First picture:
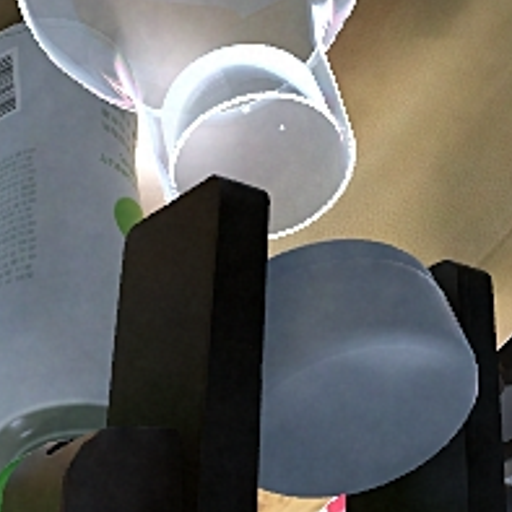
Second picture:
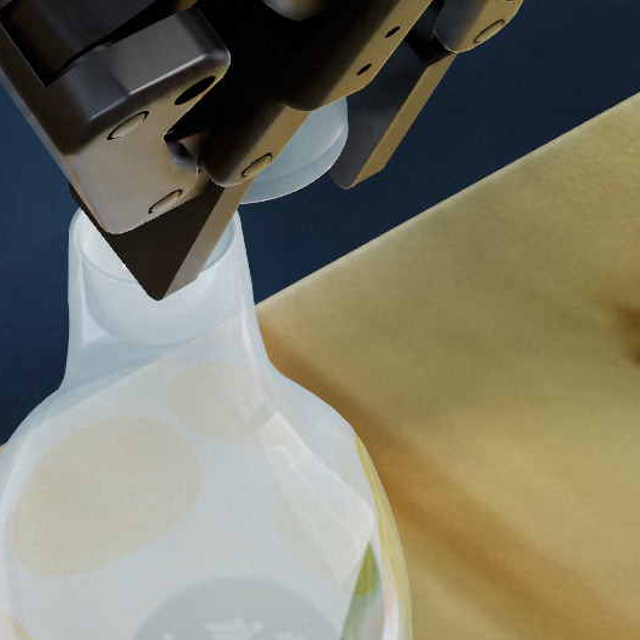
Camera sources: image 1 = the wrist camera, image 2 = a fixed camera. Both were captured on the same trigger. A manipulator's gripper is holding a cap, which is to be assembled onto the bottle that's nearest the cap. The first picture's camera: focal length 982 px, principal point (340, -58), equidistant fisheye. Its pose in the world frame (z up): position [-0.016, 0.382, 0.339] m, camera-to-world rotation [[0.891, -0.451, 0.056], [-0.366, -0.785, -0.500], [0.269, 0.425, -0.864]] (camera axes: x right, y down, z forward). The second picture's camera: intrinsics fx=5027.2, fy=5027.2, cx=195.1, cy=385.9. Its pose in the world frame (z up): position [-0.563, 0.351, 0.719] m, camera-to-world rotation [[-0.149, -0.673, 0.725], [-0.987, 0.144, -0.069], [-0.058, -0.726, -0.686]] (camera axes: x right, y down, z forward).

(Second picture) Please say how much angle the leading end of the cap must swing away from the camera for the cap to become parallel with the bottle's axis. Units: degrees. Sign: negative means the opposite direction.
2
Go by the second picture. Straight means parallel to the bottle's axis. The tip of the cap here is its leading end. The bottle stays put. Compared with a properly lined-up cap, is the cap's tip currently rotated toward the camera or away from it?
The tip is rotated 2° toward the camera.
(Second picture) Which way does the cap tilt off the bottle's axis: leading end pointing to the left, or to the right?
Right
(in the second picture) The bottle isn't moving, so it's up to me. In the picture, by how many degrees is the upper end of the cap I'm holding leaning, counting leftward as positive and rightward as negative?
2°
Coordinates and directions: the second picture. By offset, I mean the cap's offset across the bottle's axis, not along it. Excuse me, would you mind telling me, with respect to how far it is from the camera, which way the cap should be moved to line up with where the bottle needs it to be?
Farther from the camera
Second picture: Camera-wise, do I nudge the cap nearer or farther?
farther
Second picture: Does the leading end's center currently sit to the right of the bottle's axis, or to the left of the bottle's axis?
Right
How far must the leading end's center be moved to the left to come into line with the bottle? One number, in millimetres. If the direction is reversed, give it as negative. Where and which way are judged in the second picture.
13.1
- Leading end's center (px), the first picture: (319, 332)
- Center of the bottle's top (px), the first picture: (260, 168)
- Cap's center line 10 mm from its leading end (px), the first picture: (344, 393)
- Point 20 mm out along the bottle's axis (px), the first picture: (298, 281)
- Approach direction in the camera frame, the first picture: [-0.27, -0.43, 0.86]
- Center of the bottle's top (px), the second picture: (154, 230)
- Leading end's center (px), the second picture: (241, 136)
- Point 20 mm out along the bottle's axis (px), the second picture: (145, 123)
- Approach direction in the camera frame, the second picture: [0.06, 0.73, 0.69]
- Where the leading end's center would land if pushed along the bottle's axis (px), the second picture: (247, 227)
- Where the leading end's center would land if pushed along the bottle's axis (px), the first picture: (286, 239)
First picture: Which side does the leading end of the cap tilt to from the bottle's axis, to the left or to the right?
Left
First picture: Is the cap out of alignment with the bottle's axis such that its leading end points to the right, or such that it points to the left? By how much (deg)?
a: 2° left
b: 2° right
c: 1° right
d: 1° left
a
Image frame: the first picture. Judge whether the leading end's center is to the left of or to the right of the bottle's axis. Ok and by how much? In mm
0.3 mm right
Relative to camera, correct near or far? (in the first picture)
Near
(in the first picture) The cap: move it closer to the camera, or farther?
Closer
